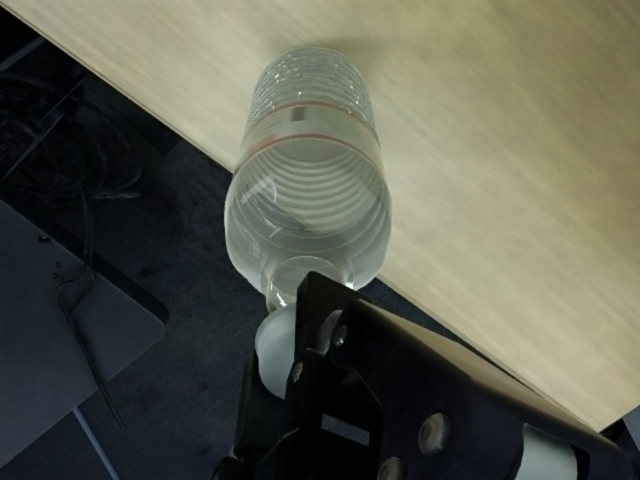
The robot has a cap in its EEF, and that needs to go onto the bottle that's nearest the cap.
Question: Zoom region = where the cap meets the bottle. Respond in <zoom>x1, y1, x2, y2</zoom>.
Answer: <zoom>210, 220, 390, 400</zoom>
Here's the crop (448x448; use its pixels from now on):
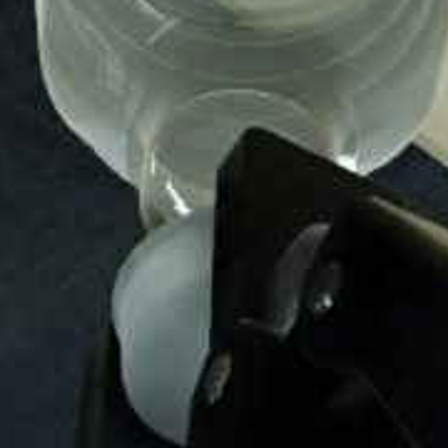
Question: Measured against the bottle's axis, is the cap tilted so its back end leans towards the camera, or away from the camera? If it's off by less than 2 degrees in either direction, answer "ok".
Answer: ok
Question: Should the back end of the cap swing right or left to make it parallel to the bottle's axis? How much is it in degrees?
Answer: Left, 4 degrees
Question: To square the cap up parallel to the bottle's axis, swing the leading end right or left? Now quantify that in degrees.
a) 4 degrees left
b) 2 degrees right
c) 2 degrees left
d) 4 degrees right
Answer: d
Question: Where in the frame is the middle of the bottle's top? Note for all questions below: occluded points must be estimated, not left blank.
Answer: (240, 171)
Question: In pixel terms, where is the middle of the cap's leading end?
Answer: (239, 301)
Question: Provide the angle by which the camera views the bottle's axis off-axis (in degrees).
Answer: 36 degrees
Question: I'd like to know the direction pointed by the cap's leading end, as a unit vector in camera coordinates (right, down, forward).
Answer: [-0.07, -0.54, 0.84]
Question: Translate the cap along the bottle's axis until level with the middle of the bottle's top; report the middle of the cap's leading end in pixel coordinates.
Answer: (242, 170)
